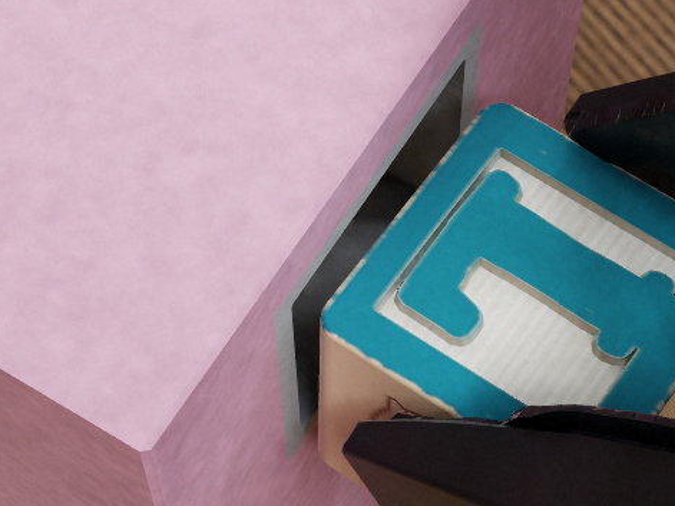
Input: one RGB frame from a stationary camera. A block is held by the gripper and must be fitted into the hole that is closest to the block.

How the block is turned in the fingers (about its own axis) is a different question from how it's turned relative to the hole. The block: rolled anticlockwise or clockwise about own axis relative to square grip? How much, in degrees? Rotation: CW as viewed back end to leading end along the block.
2° clockwise
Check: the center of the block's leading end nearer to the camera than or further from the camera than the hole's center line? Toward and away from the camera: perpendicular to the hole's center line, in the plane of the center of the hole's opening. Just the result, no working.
Nearer
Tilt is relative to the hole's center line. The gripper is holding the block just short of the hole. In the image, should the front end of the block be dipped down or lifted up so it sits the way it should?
down
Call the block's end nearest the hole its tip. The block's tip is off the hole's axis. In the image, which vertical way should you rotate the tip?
Down
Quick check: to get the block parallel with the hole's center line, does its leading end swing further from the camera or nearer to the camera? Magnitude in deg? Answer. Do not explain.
1° nearer
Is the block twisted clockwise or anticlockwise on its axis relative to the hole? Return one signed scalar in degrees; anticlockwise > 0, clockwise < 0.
-2
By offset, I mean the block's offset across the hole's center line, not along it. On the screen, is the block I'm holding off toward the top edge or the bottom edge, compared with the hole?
bottom
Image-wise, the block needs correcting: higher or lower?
Higher
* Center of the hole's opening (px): [379, 252]
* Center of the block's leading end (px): [396, 279]
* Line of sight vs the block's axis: 76°
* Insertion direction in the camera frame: [-0.84, -0.48, 0.24]
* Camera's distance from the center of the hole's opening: 20.8 cm
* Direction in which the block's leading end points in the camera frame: [-0.81, -0.52, 0.26]
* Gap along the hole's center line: 3.6 mm
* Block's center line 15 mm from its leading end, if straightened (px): [528, 352]
